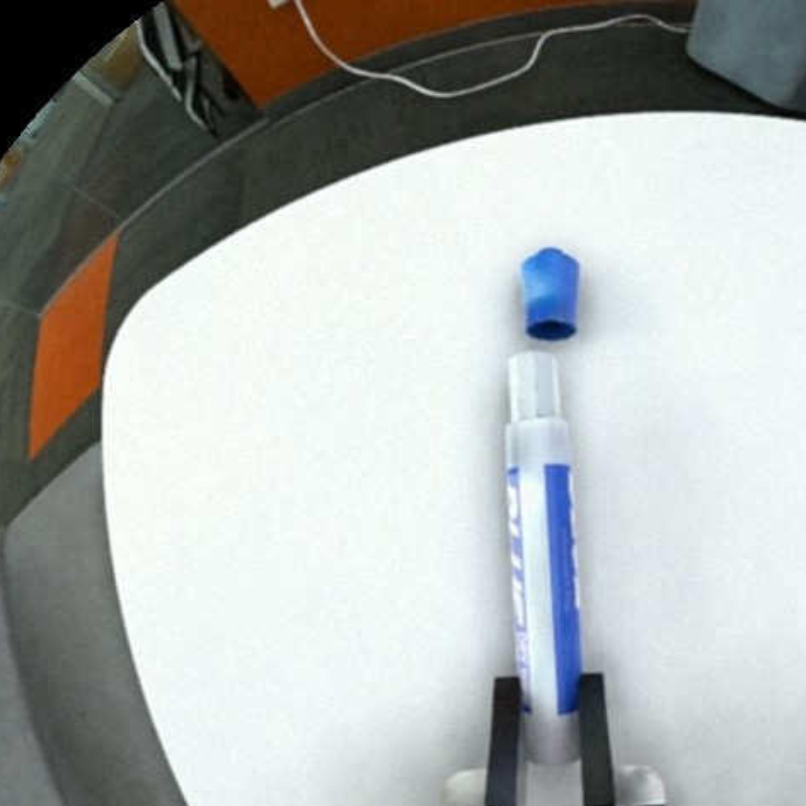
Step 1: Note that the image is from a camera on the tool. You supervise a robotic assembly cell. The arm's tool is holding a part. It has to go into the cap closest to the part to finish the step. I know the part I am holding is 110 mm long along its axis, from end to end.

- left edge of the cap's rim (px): [527, 330]
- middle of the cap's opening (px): [551, 330]
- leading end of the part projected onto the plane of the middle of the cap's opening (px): [532, 317]
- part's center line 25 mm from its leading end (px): [537, 447]
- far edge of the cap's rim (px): [550, 340]
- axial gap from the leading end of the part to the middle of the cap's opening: 13.4 mm
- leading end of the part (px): [532, 359]
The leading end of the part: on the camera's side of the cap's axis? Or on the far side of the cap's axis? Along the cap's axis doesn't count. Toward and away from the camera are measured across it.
camera's side
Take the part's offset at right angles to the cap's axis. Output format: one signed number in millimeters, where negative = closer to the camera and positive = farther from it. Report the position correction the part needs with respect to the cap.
9.2
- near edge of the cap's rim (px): [551, 320]
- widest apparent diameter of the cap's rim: 47 px
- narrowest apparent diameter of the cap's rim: 19 px
